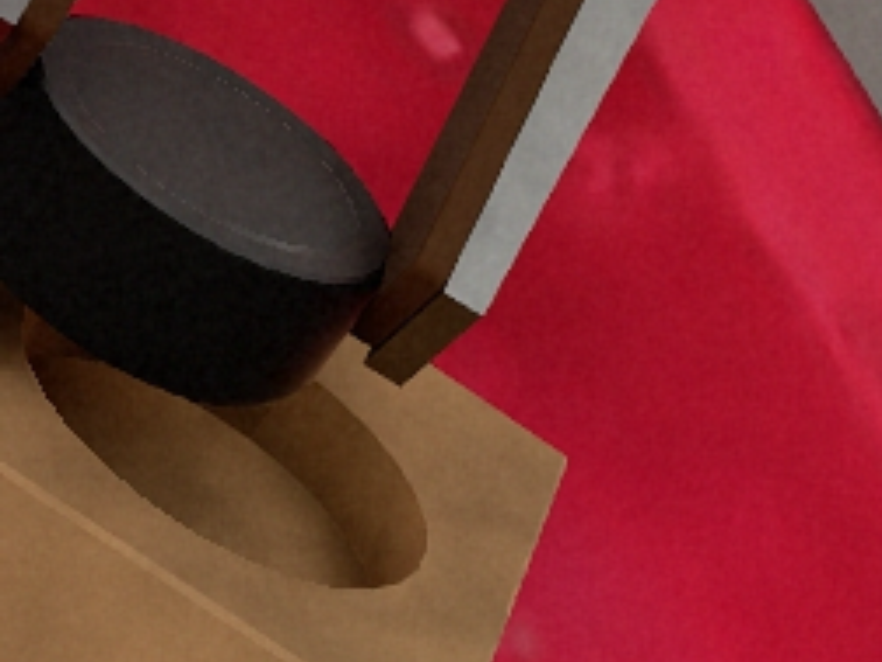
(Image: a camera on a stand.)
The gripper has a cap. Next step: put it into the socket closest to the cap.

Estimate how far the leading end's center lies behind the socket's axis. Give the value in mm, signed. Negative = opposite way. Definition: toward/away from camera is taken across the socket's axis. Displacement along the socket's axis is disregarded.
+2.4
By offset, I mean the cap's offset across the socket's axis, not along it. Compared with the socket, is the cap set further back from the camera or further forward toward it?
Further back
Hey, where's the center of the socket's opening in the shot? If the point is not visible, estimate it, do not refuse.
x=229, y=430
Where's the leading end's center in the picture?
x=128, y=274
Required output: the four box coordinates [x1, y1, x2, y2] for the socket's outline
[21, 280, 427, 588]
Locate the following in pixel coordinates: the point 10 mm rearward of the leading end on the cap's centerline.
x=192, y=182
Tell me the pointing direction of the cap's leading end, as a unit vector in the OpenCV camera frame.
[-0.59, 0.75, 0.29]
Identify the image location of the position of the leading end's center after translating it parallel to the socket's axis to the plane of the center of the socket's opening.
x=93, y=325
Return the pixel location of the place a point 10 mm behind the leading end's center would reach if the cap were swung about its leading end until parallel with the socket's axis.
x=192, y=181
